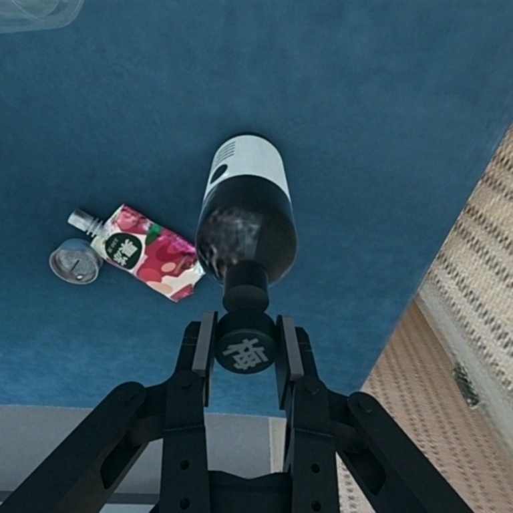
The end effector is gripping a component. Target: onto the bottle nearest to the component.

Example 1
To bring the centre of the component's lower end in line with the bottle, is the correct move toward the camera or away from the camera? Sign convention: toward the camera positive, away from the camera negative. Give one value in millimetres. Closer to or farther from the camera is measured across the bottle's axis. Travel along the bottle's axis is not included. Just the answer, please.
7

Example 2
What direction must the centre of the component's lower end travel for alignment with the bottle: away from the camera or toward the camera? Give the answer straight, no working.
Toward

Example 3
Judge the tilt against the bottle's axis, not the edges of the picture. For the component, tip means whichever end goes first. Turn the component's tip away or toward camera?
toward
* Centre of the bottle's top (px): (245, 302)
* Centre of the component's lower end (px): (246, 330)
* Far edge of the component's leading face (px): (245, 351)
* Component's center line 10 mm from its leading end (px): (246, 346)
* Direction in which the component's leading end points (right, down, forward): [-0.03, -0.52, 0.86]
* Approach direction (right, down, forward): [-0.01, -0.61, 0.80]
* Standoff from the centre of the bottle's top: 12 mm
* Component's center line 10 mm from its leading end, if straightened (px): (245, 347)
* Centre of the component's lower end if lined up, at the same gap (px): (245, 320)
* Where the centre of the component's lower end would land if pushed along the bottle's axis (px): (246, 312)
